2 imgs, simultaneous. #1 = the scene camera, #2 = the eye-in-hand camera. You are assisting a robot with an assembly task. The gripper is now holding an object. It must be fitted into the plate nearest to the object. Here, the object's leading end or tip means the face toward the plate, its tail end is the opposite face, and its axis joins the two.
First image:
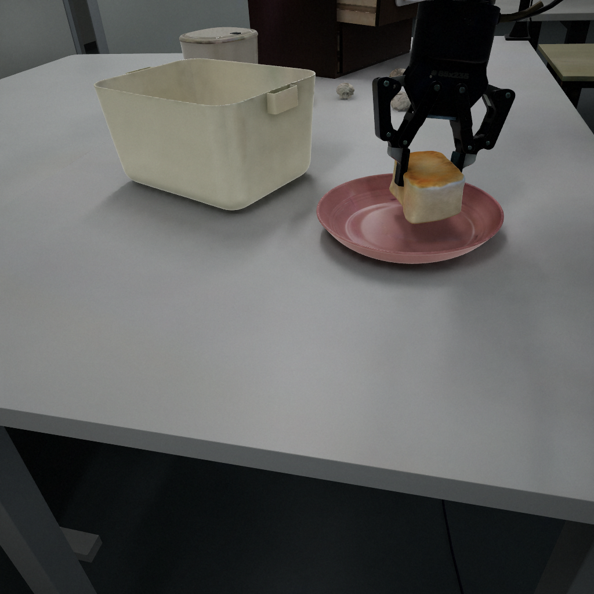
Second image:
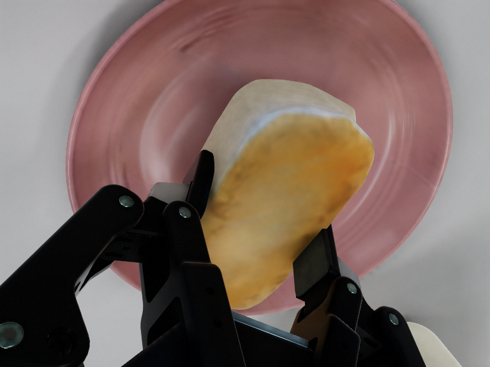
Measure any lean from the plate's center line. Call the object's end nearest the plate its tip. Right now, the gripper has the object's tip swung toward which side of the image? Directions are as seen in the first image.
Right
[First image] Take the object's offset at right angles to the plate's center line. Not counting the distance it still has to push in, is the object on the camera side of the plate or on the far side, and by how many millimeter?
On the far side, 4 mm.
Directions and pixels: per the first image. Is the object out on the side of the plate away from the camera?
Yes
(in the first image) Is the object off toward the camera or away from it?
away
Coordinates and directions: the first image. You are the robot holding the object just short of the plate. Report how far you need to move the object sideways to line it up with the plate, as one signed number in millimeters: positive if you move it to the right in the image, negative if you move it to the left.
-17 mm
